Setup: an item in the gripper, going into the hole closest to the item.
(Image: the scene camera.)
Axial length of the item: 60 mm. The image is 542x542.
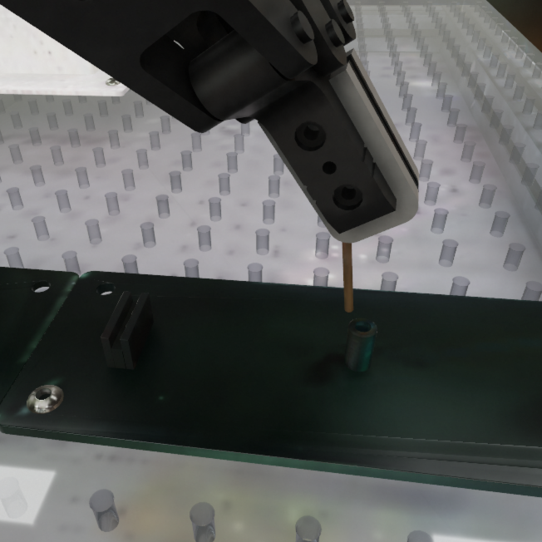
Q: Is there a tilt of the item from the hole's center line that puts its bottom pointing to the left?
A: No

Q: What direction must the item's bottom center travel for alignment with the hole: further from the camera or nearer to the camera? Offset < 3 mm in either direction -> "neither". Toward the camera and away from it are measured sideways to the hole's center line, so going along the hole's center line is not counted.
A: Nearer
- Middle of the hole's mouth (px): (362, 326)
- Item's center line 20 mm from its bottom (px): (347, 251)
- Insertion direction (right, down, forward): [0.03, 0.80, 0.60]
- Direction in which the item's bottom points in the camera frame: [0.15, 0.80, 0.58]
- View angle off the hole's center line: 48.7°
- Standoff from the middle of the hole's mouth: 1.5 mm
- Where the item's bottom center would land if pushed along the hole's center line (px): (348, 313)
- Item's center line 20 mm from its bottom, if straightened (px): (356, 252)
